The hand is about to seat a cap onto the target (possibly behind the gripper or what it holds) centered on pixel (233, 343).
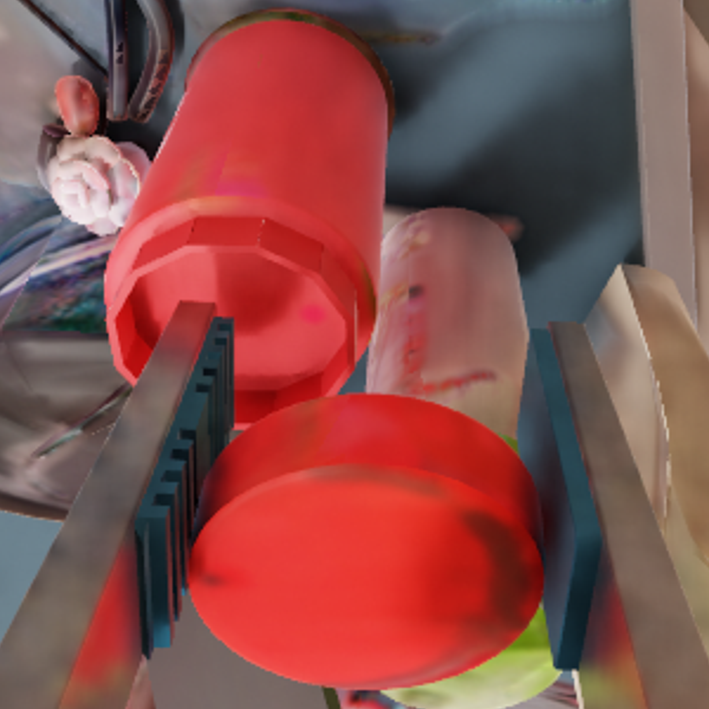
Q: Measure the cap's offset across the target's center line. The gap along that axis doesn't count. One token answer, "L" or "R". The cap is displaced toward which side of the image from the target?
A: R
